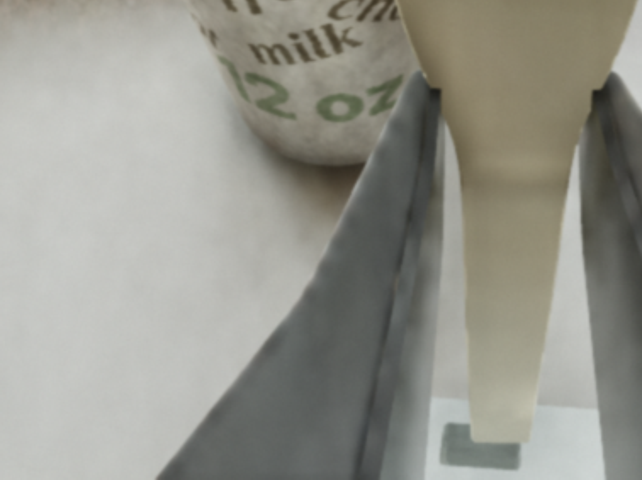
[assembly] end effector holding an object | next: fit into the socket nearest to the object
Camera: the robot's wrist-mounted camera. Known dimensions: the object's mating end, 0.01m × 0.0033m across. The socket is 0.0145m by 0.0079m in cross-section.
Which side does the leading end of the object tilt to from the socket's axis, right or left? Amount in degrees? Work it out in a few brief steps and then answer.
Leading end at (501, 433)
50 mm back along its center line: (505, 311)
If it were straight, that would be at (506, 299)
The difference has a component of 0.6 px left
At about 8.0 px/mm, that's 0.6 / 8.0 = 0.1 mm
Its rear end leans asin(0.1 / 50) = 0° that way
Final answer: 0°
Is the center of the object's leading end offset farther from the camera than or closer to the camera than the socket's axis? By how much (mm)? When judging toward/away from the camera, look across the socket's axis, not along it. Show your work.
Leading end at (501, 433), socket at (481, 445)
Gap along the axis ≈ 20.3 mm
Pushed straight in, it lands at (499, 471)
Its miss has a component of 25.5 px closer to the camera
Scale that way ≈ 5.66 px/mm
Offset = 25.5 / 5.66 = 4.5 mm
Final answer: 4.5 mm closer
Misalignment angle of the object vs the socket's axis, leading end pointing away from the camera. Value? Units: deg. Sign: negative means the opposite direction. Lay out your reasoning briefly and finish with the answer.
Leading end at (501, 433)
50 mm back along its center line: (505, 311)
If it were straight, that would be at (506, 299)
The difference has a component of 11.9 px closer to the camera
At about 7.41 px/mm, that's 11.9 / 7.41 = 1.6 mm
Its rear end leans asin(1.6 / 50) = 2° that way, so its leading end points farther from the camera
Final answer: 2
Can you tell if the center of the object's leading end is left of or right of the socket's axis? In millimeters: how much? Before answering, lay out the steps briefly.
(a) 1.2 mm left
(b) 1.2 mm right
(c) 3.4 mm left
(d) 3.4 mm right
Leading end at (501, 433), socket at (481, 445)
Gap along the axis ≈ 20.3 mm
Pushed straight in, it lands at (499, 471)
Its miss has a component of 18.8 px right
Scale that way ≈ 5.59 px/mm
Offset = 18.8 / 5.59 = 3.4 mm
Final answer: d
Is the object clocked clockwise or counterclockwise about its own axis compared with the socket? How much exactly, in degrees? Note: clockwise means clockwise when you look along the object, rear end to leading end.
4° counterclockwise
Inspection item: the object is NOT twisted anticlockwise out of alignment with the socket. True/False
False
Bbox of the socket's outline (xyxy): [438, 421, 522, 471]
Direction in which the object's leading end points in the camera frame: [0.00, 0.58, 0.82]
